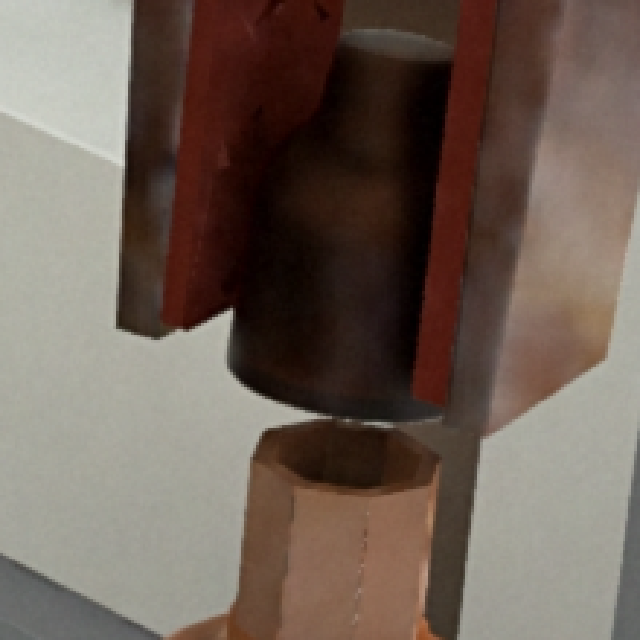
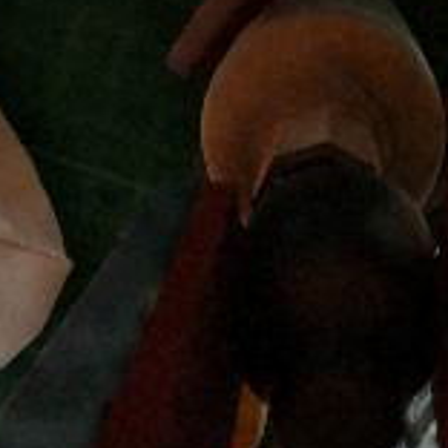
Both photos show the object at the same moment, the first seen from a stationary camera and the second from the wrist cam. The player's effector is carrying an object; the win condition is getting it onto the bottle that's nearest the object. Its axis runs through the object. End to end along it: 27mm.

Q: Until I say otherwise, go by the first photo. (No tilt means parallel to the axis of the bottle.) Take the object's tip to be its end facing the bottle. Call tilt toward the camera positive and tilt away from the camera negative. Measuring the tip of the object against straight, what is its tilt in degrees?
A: +5°

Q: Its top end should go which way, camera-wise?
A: Toward the camera.

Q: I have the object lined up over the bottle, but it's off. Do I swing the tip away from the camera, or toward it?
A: Away from the camera.

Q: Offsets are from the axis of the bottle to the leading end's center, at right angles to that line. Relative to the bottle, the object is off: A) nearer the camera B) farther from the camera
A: B

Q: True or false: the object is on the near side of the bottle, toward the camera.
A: False

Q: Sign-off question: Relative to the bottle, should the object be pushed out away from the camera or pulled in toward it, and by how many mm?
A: In toward the camera, 3.1 mm

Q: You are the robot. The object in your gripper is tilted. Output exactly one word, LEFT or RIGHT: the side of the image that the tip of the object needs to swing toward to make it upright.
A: RIGHT

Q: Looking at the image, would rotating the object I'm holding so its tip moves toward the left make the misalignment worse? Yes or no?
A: Yes

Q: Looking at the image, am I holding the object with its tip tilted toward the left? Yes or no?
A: Yes
